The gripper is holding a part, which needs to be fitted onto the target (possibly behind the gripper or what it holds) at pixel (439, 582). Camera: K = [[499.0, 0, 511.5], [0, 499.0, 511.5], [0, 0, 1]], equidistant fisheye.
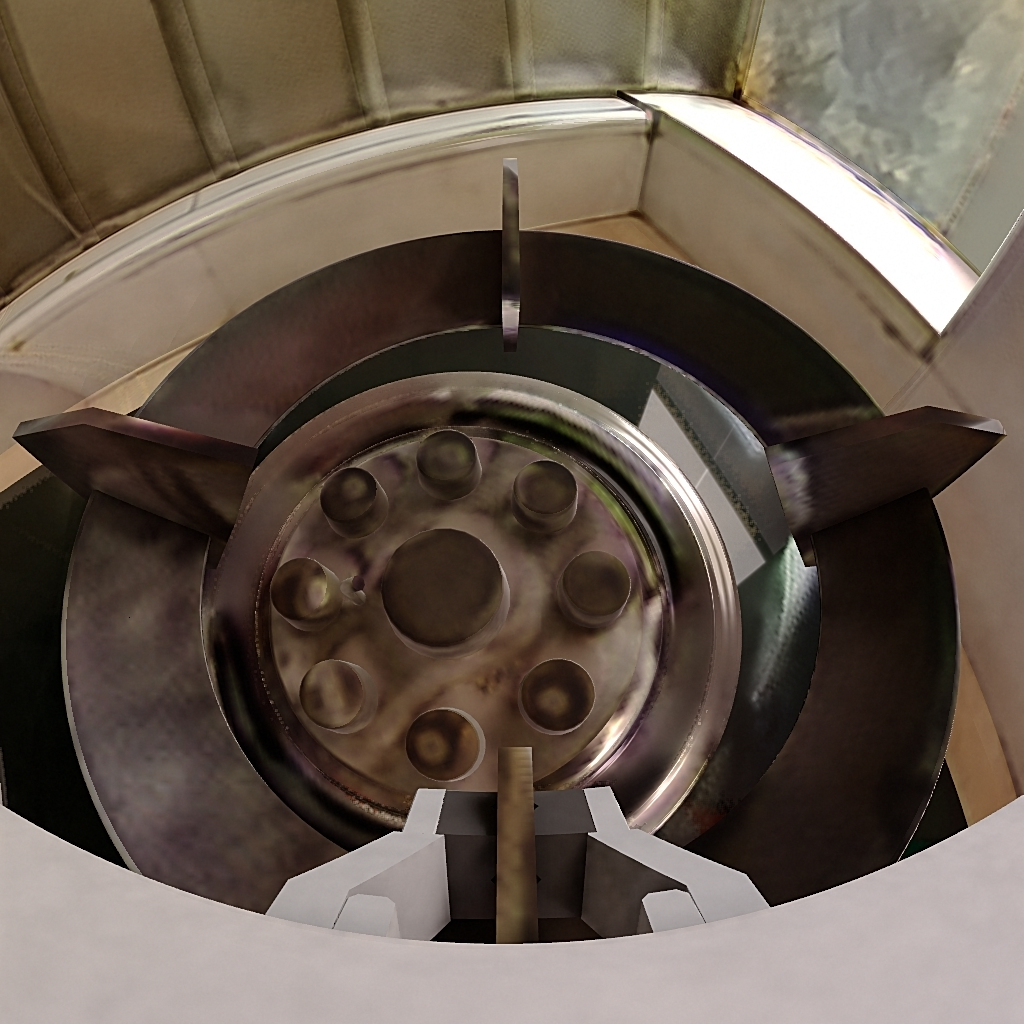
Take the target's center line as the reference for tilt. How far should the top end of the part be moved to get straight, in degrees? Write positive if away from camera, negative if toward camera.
-6°
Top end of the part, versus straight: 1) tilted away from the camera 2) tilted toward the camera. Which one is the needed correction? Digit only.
2
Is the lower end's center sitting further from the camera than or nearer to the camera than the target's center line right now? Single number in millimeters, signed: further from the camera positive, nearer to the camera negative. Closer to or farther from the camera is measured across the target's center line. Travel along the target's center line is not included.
-5.9
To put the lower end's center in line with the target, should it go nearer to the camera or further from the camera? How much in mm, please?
5.9 mm further
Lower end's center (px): (511, 568)
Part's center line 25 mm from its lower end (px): (511, 525)
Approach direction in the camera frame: [0.00, 0.44, 0.90]
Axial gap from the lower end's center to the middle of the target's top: 15.2 mm
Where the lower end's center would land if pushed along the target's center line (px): (511, 583)
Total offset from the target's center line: 23.7 mm
